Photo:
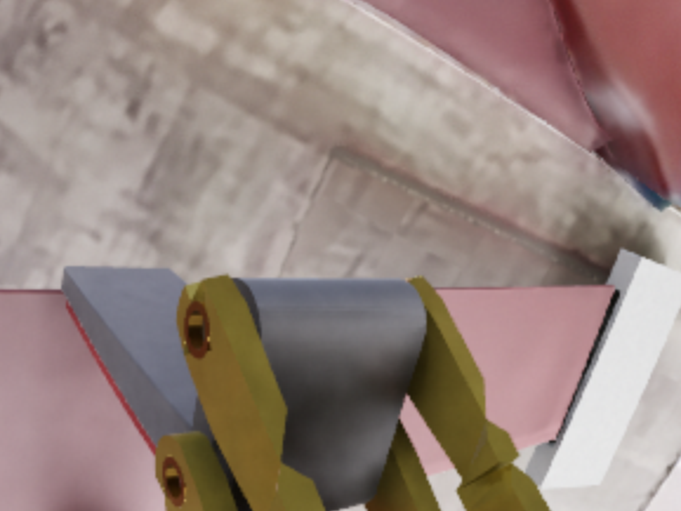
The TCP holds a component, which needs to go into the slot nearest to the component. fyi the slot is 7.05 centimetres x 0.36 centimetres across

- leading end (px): [584, 364]
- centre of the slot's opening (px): [583, 370]
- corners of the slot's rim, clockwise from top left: [614, 288], [621, 291], [552, 448], [546, 444]
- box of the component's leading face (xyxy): [553, 285, 616, 438]
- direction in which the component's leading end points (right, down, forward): [0.61, 0.03, 0.79]
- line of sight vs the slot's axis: 35 degrees
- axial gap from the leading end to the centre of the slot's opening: 8 mm
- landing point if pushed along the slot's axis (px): [595, 366]
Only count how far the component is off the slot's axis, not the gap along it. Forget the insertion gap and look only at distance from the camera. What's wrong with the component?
Too close to the camera.
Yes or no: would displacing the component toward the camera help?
No
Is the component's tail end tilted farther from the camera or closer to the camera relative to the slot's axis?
closer
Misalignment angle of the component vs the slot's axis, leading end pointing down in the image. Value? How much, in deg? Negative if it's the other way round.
-11
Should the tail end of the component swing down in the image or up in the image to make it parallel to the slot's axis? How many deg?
11 degrees up
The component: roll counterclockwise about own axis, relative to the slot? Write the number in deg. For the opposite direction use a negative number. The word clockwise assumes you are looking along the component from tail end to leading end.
-3
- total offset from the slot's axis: 6 mm
